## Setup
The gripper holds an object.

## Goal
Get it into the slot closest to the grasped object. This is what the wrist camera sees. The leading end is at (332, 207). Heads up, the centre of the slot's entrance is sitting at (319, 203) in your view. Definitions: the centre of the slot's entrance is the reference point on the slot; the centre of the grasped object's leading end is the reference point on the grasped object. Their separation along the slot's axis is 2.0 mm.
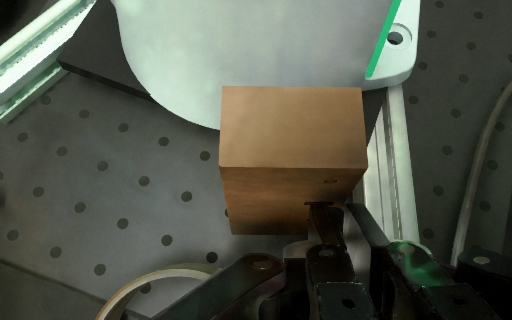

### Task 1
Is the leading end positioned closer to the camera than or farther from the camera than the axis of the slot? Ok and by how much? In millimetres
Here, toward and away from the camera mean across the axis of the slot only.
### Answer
0 mm
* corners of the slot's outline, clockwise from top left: (305, 201), (335, 201), (333, 205), (303, 205)
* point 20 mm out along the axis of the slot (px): (321, 253)
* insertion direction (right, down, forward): [0.01, -0.93, 0.38]
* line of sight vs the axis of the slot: 73.7 degrees
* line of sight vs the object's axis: 75.0 degrees
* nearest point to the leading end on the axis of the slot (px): (319, 208)
